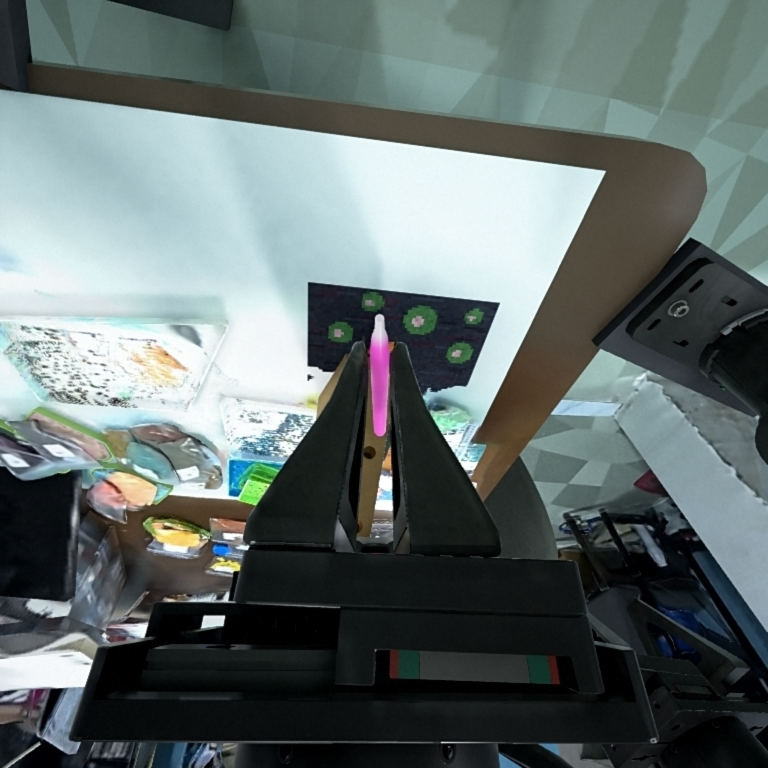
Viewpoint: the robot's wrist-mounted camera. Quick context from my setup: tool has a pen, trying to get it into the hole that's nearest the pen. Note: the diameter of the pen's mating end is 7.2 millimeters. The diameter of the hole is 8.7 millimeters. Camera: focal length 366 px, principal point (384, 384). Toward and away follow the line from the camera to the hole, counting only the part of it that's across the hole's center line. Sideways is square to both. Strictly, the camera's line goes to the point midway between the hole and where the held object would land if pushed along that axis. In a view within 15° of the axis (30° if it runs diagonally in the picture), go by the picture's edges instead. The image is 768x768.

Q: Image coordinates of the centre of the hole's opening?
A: (369, 452)
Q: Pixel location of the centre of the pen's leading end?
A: (379, 431)
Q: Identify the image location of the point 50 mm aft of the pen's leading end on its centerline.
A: (379, 401)
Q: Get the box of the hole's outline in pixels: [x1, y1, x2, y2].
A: [362, 446, 375, 459]
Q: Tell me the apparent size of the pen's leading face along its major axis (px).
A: 11 px
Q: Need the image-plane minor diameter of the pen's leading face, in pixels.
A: 10 px
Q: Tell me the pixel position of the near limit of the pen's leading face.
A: (377, 436)
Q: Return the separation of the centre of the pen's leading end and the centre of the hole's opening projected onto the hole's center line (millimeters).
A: 24.0 mm
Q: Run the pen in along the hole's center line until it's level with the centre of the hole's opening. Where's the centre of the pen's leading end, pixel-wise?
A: (373, 442)
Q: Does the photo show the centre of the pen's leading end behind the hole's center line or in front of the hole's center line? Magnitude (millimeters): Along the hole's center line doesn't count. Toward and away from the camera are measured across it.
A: behind, 7.3 mm
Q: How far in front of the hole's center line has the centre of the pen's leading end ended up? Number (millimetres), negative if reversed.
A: -7.3
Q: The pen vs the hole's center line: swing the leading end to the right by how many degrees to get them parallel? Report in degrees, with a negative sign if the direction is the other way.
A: -8
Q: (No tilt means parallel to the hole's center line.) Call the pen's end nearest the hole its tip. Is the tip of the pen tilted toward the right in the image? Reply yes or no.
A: yes
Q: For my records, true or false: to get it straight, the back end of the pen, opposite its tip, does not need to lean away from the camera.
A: False
